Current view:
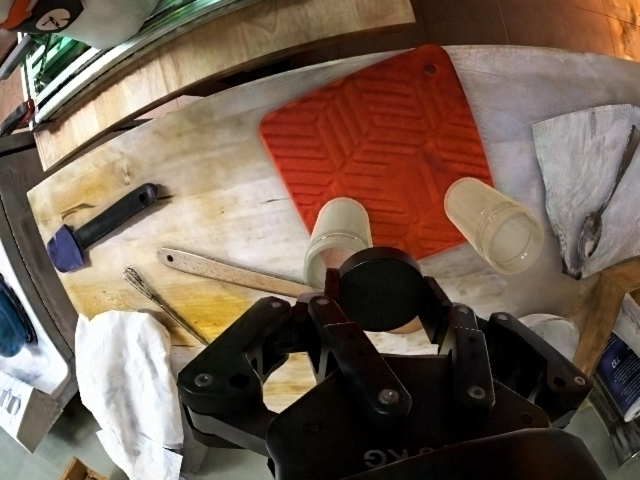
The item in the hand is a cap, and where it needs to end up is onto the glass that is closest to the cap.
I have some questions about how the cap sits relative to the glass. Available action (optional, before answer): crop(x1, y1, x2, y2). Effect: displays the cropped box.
crop(260, 130, 540, 410)
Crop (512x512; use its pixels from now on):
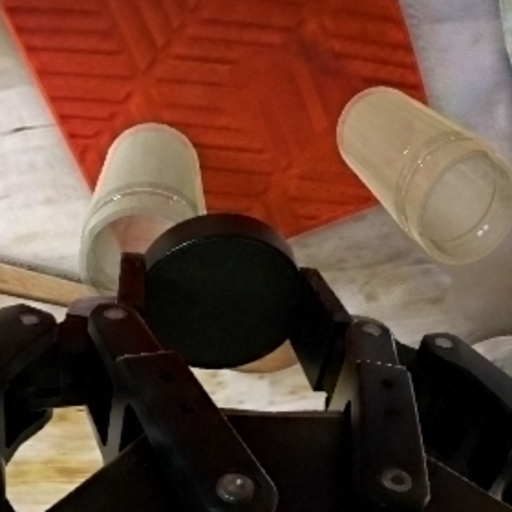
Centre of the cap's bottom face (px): (218, 284)
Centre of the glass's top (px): (142, 266)
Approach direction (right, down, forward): [0.10, -0.39, 0.92]
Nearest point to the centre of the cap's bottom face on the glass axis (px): (139, 294)
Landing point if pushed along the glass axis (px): (214, 256)

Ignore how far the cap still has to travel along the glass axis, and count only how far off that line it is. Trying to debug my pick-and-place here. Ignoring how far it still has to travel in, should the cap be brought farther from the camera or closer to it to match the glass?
Farther

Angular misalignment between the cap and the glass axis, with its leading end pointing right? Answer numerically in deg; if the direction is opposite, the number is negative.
-1
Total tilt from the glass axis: 5°
